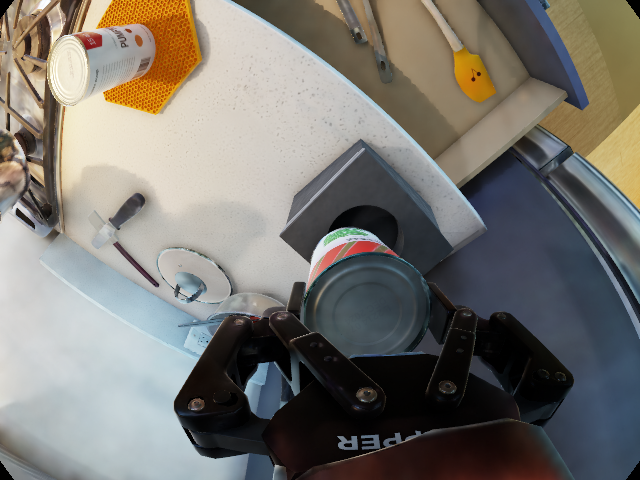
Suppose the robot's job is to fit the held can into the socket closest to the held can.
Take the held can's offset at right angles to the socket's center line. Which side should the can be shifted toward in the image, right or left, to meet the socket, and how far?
Right, 18.2 mm

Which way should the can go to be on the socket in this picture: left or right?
right

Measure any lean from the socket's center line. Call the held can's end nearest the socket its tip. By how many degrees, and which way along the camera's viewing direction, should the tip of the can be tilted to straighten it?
10° toward the camera

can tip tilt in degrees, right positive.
-5

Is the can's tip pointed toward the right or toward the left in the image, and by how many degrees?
Toward the left, 5°

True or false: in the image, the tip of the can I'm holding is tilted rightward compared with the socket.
False

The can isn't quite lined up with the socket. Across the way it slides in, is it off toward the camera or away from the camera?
away
